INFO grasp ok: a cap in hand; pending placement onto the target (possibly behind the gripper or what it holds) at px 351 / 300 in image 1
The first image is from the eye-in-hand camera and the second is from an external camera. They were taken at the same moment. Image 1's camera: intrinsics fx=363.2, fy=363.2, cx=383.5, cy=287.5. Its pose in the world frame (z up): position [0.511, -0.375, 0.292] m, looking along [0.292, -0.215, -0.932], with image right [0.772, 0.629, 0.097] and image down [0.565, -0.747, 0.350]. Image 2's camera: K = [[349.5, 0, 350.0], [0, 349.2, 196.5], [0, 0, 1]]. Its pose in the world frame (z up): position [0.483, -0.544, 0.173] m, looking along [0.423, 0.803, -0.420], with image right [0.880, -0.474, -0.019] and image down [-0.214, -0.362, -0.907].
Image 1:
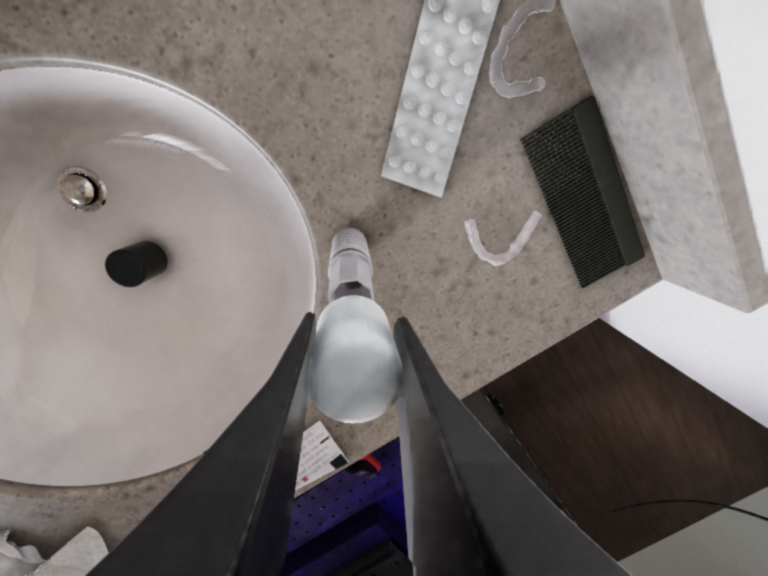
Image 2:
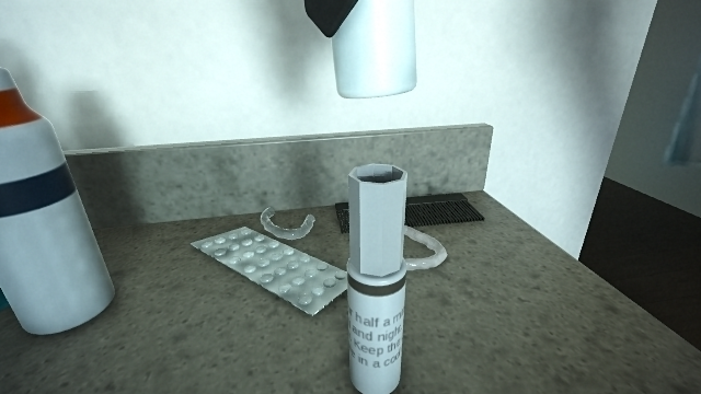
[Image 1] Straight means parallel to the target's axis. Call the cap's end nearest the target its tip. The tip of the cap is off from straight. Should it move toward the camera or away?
toward
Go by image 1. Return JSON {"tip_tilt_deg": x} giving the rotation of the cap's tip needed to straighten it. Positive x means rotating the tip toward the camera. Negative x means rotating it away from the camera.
{"tip_tilt_deg": 6}
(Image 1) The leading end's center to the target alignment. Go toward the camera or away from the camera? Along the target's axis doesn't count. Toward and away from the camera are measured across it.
Away
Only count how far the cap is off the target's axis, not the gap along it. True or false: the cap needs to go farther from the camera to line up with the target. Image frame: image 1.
True
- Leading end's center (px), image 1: (353, 327)
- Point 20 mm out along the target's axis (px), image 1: (352, 317)
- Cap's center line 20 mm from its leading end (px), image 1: (354, 346)
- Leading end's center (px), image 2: (377, 93)
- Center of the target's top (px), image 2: (377, 173)
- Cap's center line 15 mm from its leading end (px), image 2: (373, 50)
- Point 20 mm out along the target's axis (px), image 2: (378, 125)
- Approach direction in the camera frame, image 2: [0.02, 0.91, 0.42]
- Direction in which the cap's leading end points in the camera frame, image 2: [0.11, 0.92, 0.38]
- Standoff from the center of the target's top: 32.2 mm
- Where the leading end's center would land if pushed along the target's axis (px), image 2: (376, 172)
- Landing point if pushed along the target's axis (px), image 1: (352, 298)
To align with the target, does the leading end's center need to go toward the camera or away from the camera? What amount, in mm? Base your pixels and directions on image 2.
Toward, 0.5 mm
